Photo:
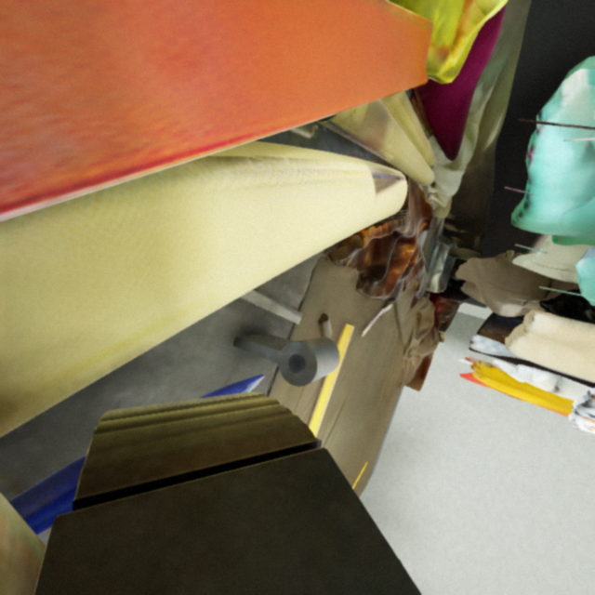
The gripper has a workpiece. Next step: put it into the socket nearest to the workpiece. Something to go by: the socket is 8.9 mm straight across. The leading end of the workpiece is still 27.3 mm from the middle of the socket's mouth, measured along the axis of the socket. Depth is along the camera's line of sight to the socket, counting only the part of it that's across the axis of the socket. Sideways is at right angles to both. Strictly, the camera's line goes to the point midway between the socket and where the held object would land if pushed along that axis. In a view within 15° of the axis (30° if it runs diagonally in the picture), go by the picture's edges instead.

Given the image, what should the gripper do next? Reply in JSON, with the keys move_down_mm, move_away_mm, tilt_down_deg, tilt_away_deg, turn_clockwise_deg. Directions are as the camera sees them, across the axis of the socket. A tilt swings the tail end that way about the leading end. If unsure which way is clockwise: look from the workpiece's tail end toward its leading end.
{"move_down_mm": -0.3, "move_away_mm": -0.2, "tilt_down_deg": -8, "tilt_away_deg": -8, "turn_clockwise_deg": 0}
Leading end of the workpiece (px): (263, 375)
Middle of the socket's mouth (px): (297, 363)
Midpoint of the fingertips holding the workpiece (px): (174, 440)
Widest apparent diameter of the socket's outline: 20 px
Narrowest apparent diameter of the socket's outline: 17 px
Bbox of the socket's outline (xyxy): [288, 353, 305, 373]
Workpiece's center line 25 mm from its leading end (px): (211, 406)
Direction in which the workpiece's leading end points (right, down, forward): [0.52, -0.14, 0.84]
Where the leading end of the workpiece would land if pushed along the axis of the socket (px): (296, 364)
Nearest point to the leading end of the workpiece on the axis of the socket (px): (263, 374)
